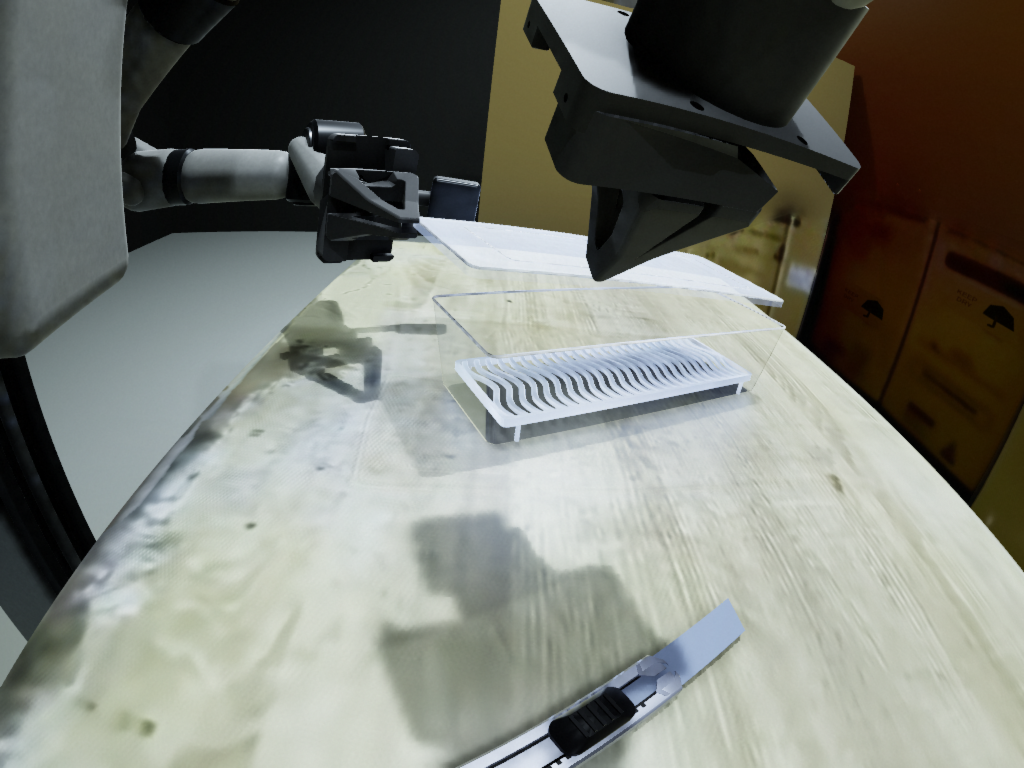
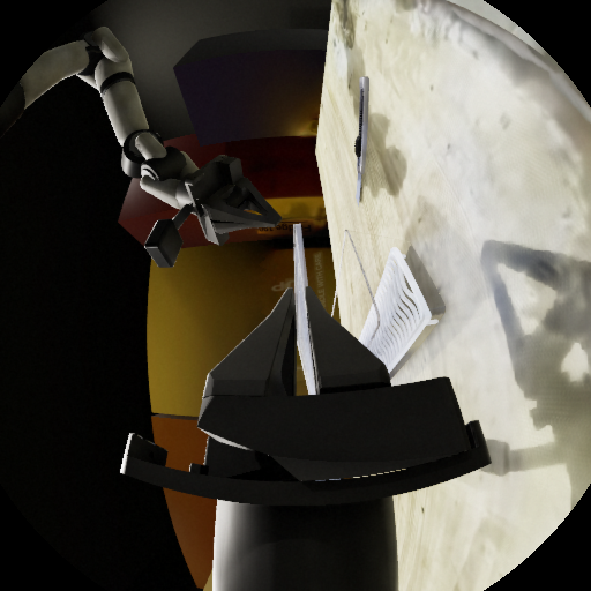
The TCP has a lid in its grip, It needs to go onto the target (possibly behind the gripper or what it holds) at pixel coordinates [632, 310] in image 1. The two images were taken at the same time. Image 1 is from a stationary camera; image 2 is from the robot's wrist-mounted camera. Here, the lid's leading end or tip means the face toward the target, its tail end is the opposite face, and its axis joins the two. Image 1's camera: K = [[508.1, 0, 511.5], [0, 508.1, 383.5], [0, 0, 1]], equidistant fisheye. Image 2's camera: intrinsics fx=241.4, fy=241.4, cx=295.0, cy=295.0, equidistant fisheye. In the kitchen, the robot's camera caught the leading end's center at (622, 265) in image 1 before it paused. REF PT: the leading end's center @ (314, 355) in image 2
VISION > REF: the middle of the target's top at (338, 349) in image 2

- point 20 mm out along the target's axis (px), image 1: (637, 284)
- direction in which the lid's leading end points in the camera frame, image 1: [-0.21, 0.86, 0.46]
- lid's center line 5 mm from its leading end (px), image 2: (309, 356)
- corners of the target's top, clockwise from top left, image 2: (345, 225), (380, 321), (331, 414), (323, 358)
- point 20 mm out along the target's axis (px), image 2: (322, 350)
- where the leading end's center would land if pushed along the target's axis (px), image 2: (340, 353)
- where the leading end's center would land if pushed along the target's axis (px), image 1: (615, 305)

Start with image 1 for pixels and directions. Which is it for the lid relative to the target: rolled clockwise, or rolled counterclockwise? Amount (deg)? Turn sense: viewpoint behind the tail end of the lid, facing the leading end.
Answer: 0 degrees

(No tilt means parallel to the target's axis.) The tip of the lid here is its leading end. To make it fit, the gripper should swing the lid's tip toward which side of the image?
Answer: Right

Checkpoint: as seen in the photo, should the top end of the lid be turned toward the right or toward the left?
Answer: left
